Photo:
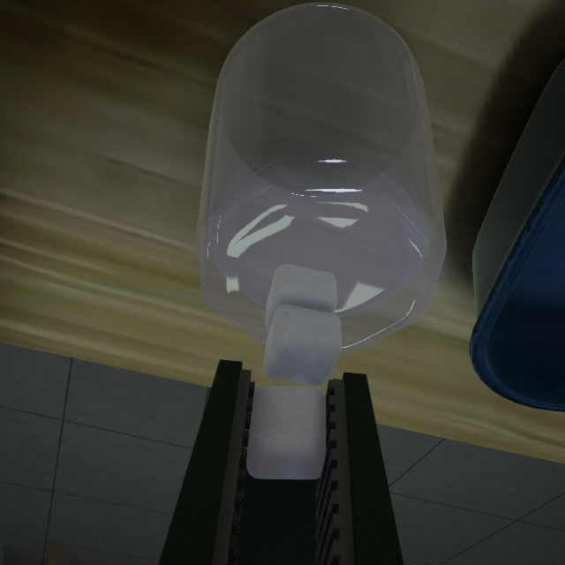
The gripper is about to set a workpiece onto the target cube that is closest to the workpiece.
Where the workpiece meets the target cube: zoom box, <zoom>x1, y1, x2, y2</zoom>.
<zoom>210, 300, 420, 510</zoom>
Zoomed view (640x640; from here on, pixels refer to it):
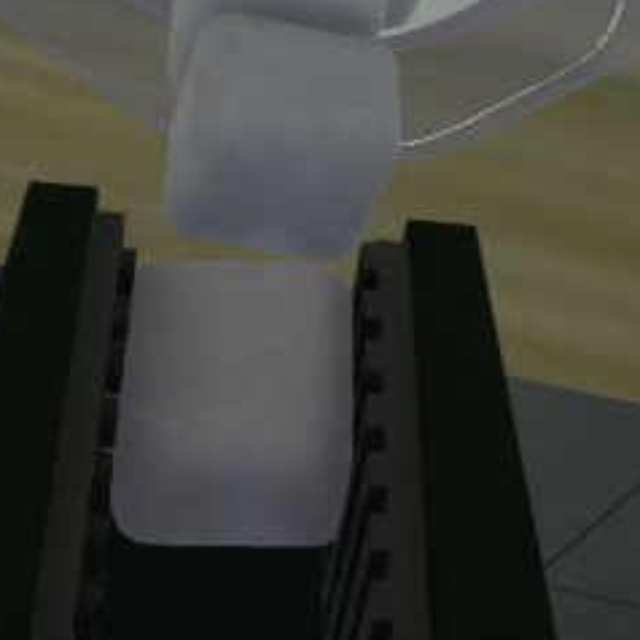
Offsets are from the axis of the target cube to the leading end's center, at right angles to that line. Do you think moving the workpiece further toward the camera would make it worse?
Yes
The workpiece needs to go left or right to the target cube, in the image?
Right
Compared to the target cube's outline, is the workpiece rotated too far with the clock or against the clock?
against
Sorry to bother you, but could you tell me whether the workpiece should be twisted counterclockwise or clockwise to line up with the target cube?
Clockwise
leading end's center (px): (239, 298)
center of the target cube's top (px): (278, 204)
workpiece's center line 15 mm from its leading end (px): (227, 495)
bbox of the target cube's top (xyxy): [163, 126, 401, 275]
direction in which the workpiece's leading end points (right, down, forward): [0.06, -0.69, 0.72]
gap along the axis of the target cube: 10.1 mm
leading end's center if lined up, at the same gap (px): (275, 318)
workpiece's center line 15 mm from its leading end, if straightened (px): (229, 496)
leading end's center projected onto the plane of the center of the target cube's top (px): (244, 185)
